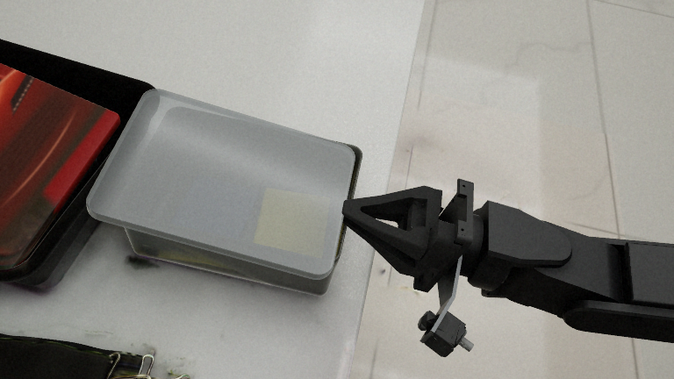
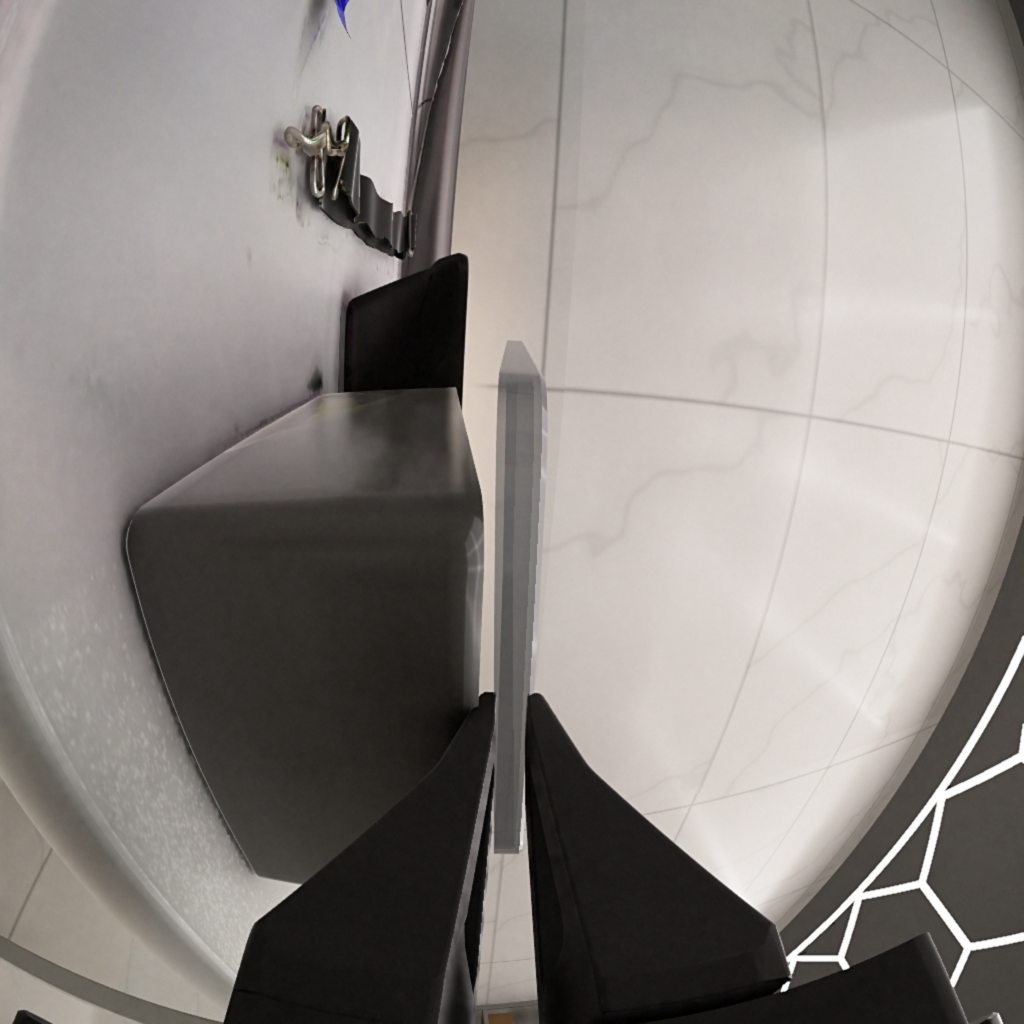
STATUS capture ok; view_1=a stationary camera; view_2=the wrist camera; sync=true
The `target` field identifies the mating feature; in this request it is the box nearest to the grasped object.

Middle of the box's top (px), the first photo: (247, 177)
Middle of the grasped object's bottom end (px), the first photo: (232, 180)
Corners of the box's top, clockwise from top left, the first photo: (170, 103), (365, 147), (339, 265), (109, 212)
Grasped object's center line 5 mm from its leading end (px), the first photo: (233, 177)
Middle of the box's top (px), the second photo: (456, 589)
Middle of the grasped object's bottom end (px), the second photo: (501, 533)
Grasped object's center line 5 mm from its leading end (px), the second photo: (514, 533)
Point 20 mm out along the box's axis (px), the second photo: (507, 589)
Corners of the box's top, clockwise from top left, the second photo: (455, 384), (487, 511), (472, 912), (449, 609)
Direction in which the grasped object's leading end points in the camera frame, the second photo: [-1.00, -0.02, -0.01]
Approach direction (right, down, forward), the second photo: [-0.99, -0.01, -0.15]
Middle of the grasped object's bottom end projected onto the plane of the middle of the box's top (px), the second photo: (457, 533)
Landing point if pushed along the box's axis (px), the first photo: (232, 193)
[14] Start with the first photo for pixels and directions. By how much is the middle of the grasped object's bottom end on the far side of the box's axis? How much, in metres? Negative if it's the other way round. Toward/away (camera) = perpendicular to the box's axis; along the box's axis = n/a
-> -0.018
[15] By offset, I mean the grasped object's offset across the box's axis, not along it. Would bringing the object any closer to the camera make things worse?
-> Yes
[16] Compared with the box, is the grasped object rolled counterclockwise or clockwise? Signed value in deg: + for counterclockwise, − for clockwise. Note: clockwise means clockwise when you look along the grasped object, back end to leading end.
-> 1.4
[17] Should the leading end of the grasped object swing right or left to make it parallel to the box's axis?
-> Right
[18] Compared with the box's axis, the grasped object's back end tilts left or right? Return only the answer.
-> Right
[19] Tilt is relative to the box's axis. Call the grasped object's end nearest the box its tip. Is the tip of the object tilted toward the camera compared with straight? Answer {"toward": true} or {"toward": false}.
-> {"toward": false}
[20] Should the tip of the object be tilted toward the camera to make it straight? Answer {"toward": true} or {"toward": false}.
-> {"toward": true}
